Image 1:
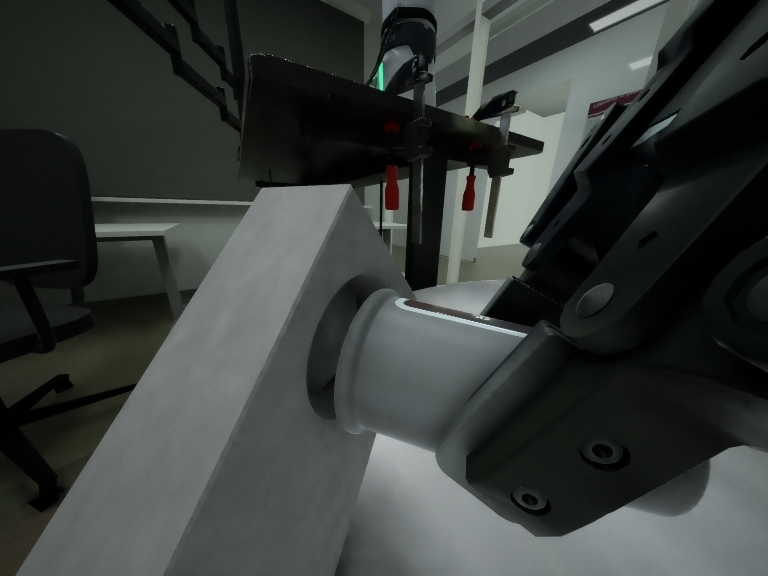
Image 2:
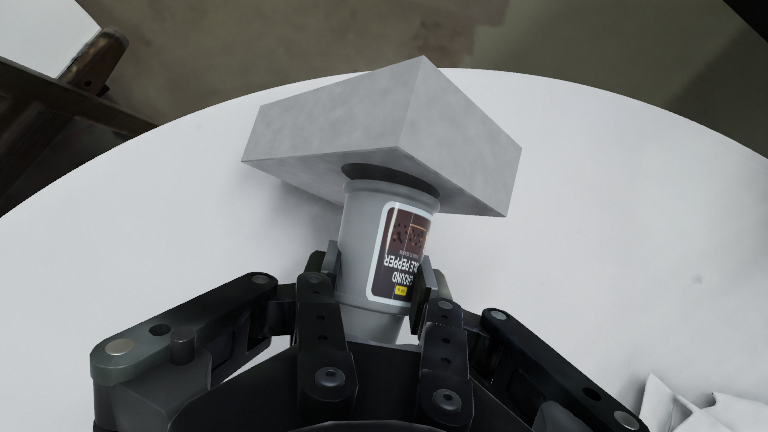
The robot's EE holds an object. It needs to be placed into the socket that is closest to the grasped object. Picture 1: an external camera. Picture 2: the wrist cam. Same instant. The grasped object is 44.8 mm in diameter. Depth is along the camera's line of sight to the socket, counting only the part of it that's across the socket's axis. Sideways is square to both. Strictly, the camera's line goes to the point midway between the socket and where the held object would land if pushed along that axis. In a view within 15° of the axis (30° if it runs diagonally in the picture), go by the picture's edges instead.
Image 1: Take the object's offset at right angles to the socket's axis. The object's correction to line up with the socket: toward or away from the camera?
Toward
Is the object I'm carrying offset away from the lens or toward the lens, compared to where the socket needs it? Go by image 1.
It's offset away from the lens.
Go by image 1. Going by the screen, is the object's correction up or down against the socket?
The correction is up on the screen.
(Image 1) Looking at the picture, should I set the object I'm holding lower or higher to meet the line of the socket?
higher
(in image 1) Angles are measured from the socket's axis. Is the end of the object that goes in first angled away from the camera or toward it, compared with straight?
toward
